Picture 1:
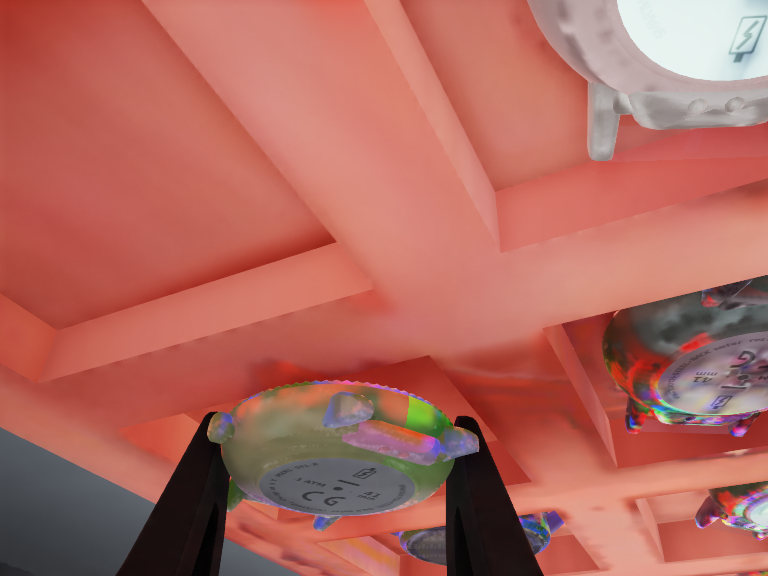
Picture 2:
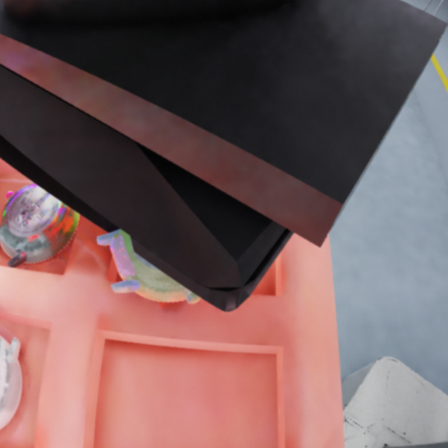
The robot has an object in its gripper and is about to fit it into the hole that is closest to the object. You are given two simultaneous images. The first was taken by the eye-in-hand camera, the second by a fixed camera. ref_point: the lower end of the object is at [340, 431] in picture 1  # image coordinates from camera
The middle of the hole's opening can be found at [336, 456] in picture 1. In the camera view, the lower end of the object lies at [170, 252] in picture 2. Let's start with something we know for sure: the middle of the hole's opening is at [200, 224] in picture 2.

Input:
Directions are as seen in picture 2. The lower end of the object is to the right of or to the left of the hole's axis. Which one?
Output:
Left

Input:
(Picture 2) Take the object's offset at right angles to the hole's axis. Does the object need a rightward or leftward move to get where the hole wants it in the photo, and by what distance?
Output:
Rightward, 12.6 mm

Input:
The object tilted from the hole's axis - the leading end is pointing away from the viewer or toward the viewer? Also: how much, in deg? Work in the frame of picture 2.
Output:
Toward, 1°

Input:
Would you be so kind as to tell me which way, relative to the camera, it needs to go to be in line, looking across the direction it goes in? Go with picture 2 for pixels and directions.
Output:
Away from the camera

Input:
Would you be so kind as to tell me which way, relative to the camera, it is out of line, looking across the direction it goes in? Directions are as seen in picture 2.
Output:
Toward the camera

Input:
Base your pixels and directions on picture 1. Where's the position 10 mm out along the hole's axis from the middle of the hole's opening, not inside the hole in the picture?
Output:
[333, 503]

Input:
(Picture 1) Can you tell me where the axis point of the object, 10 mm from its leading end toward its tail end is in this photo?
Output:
[337, 483]

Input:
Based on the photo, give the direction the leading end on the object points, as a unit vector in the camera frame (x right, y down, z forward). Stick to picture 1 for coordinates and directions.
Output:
[0.00, -0.80, 0.61]

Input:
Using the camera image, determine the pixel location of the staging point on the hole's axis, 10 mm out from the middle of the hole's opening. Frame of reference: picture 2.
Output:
[200, 210]

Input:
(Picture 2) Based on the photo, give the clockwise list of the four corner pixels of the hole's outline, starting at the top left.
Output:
[137, 166], [280, 180], [282, 297], [105, 281]

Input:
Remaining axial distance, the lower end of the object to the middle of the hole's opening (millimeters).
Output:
3.0 mm

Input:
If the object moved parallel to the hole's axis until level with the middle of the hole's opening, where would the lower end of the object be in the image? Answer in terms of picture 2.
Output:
[171, 256]

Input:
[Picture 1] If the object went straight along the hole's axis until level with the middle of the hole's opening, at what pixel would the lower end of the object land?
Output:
[341, 416]

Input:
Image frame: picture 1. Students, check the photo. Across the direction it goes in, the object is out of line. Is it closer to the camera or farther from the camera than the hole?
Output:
Closer

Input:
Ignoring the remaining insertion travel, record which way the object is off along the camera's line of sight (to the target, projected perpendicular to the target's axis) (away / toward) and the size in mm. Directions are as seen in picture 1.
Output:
Toward, 18.6 mm
